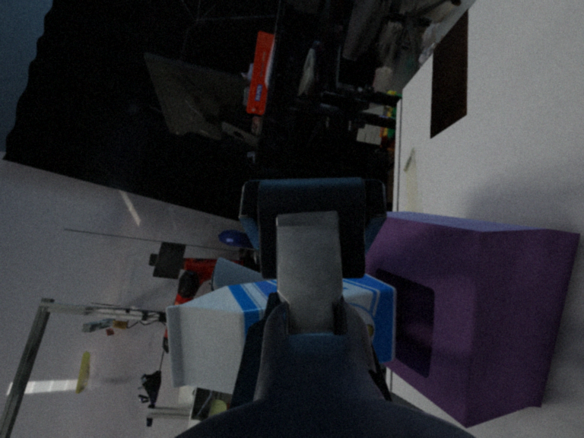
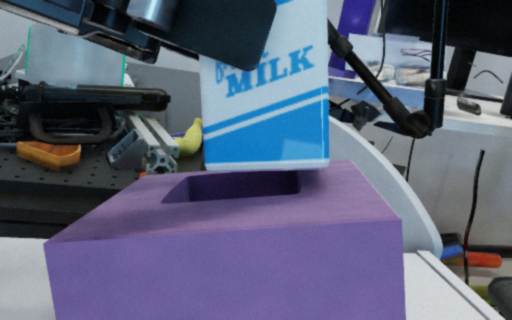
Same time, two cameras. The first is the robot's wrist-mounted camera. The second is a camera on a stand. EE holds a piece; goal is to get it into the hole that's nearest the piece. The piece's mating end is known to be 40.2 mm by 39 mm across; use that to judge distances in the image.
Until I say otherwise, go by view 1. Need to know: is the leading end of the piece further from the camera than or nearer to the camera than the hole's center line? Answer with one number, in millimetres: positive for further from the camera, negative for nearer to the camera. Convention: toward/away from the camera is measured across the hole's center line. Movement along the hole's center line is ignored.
+10.9
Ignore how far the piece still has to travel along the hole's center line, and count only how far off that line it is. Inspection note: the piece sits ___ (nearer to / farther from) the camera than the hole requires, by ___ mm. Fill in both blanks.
Farther from, 10.9 mm
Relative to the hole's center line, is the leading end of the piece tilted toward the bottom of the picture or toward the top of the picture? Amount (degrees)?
2° up
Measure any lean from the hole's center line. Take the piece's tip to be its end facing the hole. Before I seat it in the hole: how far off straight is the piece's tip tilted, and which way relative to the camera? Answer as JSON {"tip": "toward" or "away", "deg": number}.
{"tip": "toward", "deg": 4}
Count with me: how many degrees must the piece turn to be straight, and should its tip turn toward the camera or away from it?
4 degrees, away from the camera.
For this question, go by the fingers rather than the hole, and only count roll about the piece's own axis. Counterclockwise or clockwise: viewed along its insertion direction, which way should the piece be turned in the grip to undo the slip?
It should be turned counterclockwise in the grip.
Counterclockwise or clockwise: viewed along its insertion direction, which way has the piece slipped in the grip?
It has slipped clockwise in the grip.
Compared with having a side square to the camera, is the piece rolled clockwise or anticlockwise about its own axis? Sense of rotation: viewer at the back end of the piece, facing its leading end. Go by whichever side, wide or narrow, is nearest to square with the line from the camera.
clockwise
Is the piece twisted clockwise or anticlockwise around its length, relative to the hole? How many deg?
1° clockwise
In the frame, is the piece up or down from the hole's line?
It's up from the line in the frame.
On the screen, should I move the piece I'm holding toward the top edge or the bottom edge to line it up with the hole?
bottom
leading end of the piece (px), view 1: [375, 310]
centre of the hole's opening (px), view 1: [399, 318]
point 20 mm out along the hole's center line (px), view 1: [367, 324]
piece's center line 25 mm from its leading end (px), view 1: [334, 318]
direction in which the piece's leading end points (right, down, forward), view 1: [0.94, -0.07, 0.34]
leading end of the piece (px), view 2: [269, 164]
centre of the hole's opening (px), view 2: [236, 183]
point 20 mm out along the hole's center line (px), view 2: [230, 127]
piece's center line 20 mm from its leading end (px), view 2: [267, 106]
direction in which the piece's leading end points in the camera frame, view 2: [0.04, 0.99, 0.11]
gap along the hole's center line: 6.1 mm
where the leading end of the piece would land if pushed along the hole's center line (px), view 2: [270, 181]
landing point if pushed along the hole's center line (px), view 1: [384, 309]
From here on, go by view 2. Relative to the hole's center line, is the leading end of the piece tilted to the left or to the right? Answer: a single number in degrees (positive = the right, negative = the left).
-3
